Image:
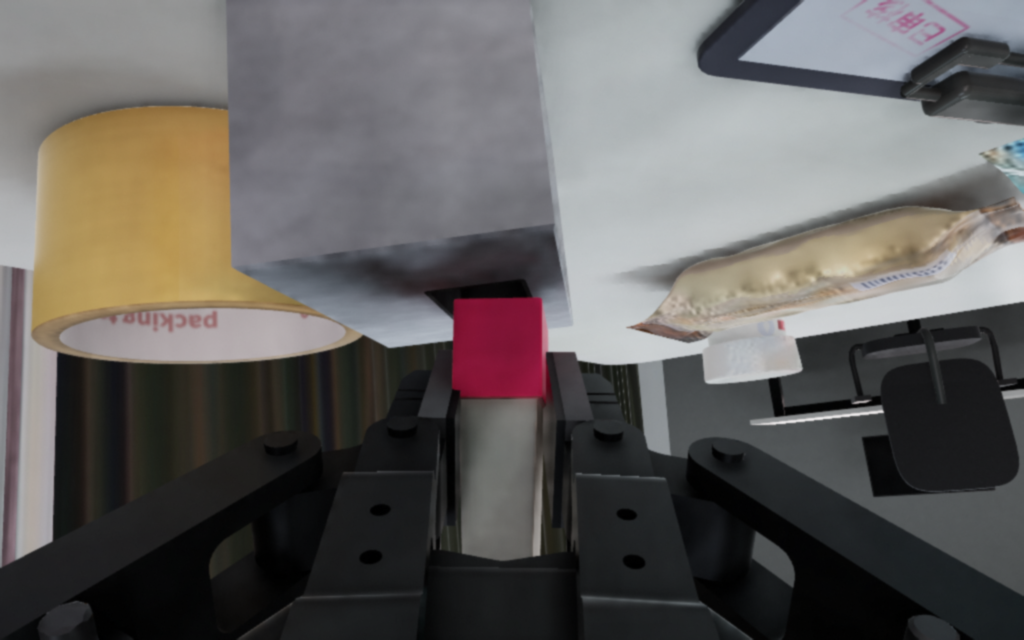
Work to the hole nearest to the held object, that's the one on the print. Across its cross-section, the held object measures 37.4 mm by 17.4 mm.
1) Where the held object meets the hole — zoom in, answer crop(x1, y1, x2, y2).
crop(250, 130, 760, 640)
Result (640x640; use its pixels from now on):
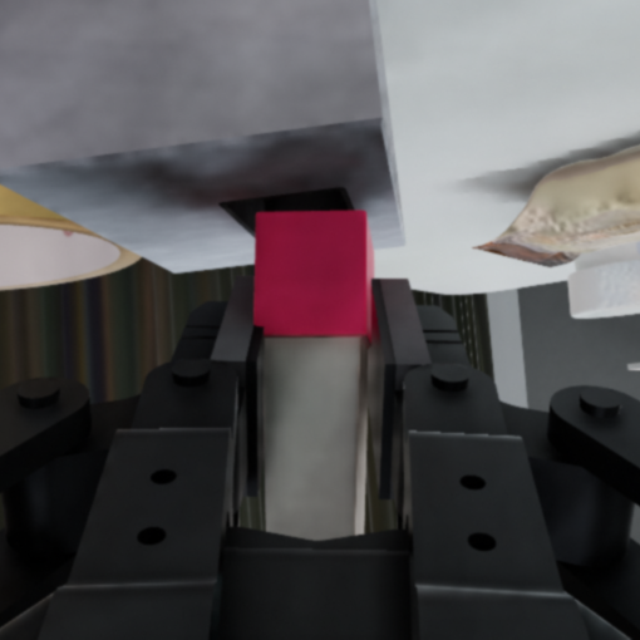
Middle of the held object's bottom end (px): (321, 234)
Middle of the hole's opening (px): (300, 221)
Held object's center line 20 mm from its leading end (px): (320, 348)
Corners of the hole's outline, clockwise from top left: (225, 204), (340, 190), (360, 235), (268, 246)
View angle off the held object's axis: 78.3°
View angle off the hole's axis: 77.3°
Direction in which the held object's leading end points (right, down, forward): [0.00, -0.98, 0.20]
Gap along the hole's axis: 5.7 mm
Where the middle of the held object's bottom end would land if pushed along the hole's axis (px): (318, 203)
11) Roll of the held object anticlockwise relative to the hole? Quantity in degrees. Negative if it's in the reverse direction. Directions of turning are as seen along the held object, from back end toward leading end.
-2.0
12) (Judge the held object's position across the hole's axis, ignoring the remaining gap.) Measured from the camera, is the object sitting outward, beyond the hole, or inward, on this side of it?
Inward
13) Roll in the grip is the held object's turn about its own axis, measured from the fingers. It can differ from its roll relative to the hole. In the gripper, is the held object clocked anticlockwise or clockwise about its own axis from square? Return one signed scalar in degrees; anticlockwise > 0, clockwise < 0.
5.4
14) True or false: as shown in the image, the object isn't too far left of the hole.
True
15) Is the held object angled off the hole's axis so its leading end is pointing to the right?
Yes
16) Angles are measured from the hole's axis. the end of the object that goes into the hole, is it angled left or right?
right
